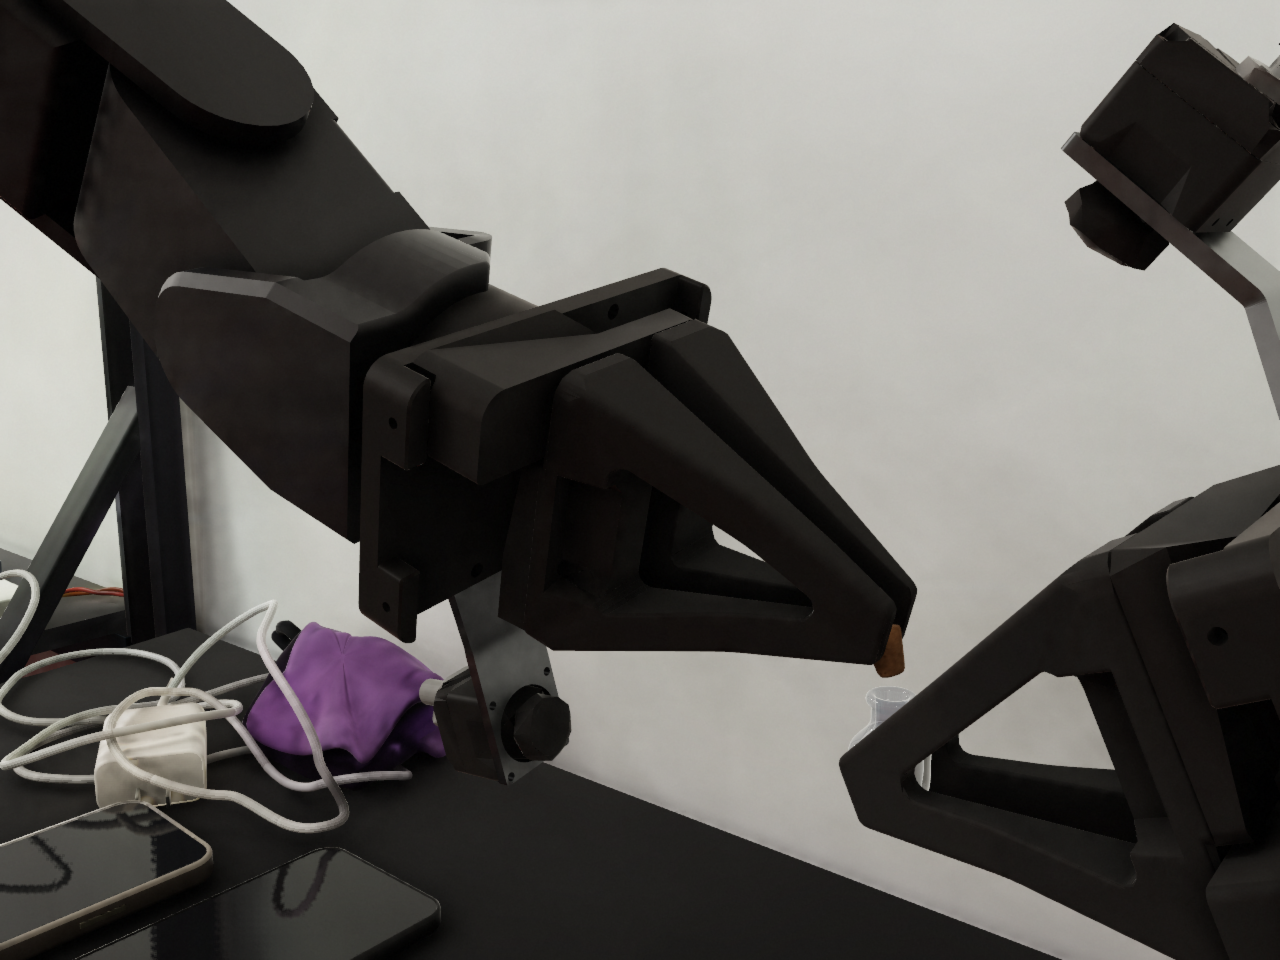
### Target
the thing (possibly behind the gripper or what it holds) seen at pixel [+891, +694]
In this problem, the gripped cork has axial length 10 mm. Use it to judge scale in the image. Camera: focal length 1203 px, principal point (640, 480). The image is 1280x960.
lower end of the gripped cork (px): (892, 675)
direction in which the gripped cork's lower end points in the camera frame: [0.25, 0.97, -0.04]
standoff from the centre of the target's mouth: 4 mm
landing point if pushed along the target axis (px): (891, 695)
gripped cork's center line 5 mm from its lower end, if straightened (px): (893, 651)
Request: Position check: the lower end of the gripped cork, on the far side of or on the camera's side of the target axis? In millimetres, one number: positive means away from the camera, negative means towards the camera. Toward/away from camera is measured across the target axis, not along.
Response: -1
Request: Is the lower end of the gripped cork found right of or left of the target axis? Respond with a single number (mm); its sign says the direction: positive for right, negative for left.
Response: 0
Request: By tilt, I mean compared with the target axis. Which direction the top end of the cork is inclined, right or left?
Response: It is inclined to the left.
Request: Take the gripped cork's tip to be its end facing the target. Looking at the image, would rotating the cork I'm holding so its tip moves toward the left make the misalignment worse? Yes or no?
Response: No
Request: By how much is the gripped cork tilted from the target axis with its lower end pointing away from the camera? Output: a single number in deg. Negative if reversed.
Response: -10.5
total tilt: 20.6°
